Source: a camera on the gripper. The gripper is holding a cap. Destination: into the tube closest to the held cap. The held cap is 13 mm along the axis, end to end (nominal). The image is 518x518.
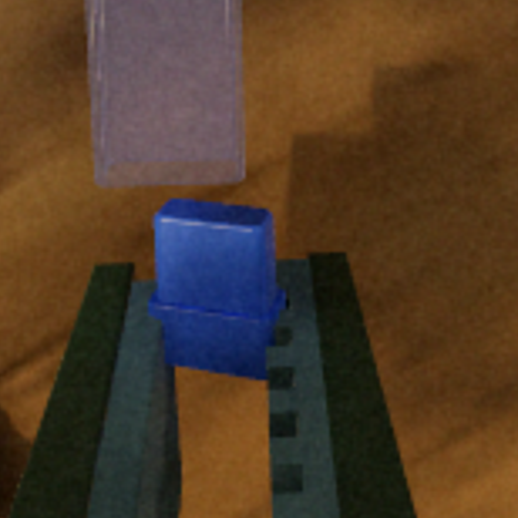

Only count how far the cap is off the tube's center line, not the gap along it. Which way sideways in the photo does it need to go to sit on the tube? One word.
left
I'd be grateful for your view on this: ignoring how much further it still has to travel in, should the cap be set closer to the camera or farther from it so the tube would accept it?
closer
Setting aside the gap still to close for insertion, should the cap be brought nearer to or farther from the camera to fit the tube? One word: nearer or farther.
nearer
